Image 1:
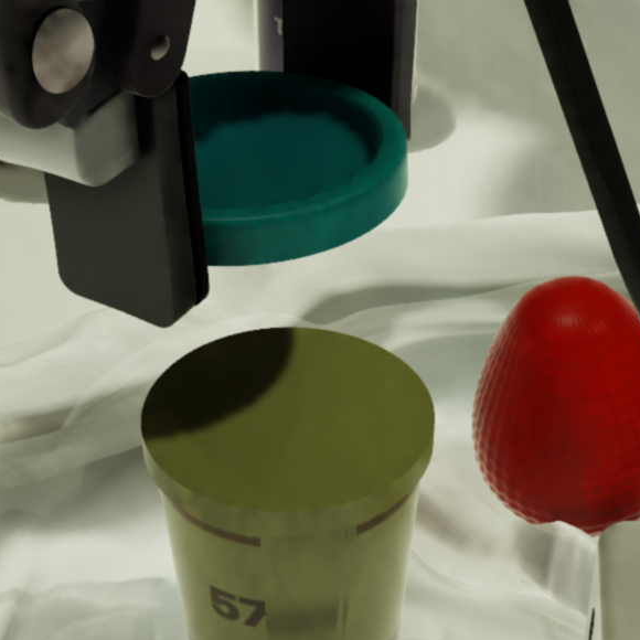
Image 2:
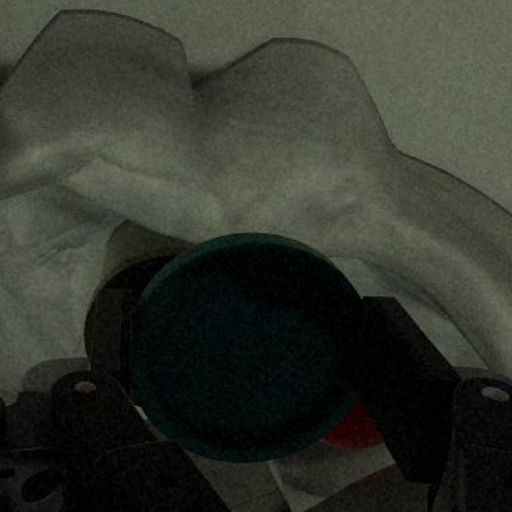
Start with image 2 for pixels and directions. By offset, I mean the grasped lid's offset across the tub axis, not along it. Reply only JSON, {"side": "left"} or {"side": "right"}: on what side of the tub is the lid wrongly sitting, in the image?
{"side": "right"}

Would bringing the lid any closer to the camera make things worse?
Yes

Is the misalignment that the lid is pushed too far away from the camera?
No

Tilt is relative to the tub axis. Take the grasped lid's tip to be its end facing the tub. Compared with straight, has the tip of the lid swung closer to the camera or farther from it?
farther

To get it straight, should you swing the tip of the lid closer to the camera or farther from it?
closer
